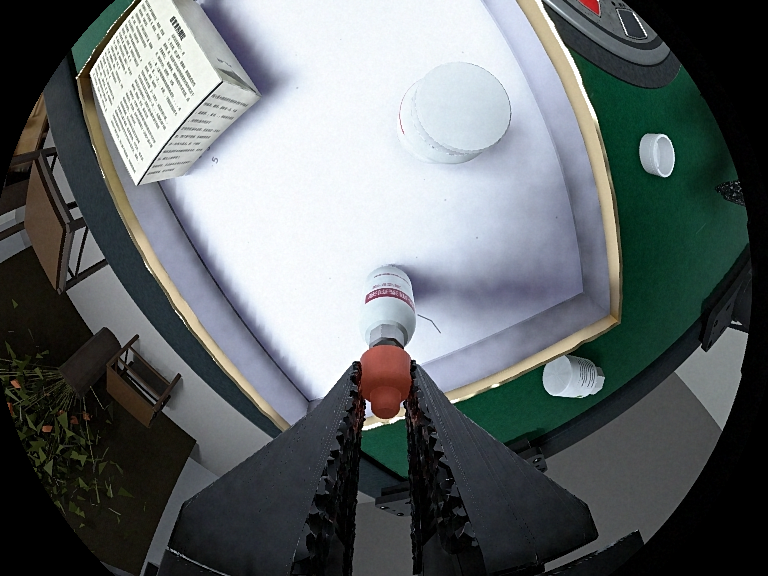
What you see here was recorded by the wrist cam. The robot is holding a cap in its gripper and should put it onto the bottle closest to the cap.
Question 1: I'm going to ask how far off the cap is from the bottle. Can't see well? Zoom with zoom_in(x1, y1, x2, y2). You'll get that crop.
zoom_in(310, 300, 460, 450)
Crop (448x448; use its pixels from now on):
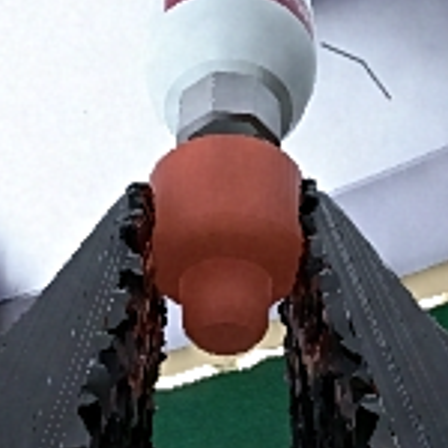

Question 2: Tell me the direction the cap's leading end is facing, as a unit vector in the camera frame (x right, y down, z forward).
[0.01, -0.52, 0.85]

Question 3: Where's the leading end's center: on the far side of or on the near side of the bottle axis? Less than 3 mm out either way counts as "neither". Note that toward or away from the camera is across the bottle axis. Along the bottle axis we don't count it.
neither

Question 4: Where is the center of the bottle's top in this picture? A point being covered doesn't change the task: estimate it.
(227, 154)

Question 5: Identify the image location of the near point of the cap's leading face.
(226, 132)

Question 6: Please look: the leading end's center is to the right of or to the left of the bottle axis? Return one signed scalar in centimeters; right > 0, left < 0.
-0.01

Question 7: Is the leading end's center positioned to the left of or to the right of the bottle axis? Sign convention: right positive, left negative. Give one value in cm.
-0.01

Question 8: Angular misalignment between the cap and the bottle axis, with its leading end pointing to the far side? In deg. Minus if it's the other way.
-5.7

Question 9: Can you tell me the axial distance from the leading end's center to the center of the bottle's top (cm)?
0.92 cm

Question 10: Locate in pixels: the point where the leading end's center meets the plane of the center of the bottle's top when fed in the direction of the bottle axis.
(226, 142)

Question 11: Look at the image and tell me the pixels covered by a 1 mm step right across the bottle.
7.7

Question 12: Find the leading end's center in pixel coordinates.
(226, 190)
